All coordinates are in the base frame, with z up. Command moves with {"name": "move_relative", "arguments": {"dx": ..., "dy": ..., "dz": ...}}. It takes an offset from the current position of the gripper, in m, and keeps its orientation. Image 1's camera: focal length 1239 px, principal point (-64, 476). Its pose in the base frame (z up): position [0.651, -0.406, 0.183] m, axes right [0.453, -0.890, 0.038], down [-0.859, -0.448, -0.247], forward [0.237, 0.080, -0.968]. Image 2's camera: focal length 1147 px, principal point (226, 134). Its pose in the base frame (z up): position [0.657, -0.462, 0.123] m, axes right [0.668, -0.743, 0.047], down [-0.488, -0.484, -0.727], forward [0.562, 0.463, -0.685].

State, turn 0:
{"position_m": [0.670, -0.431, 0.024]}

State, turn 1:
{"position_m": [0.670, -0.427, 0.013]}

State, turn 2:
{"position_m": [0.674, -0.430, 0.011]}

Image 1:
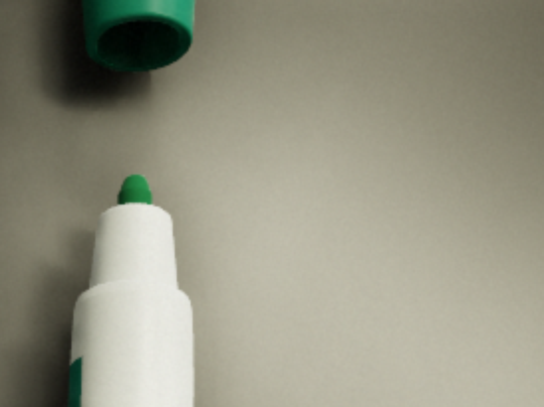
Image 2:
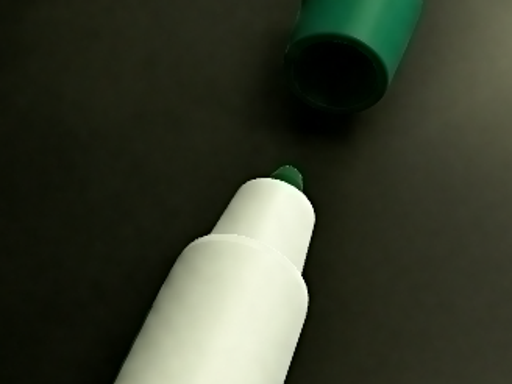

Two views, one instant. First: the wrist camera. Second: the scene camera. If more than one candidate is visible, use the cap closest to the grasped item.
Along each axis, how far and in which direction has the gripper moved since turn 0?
[0.004, 0.001, -0.013]
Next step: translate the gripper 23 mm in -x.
{"name": "move_relative", "arguments": {"dx": -0.023, "dy": 0.000, "dz": 0.000}}
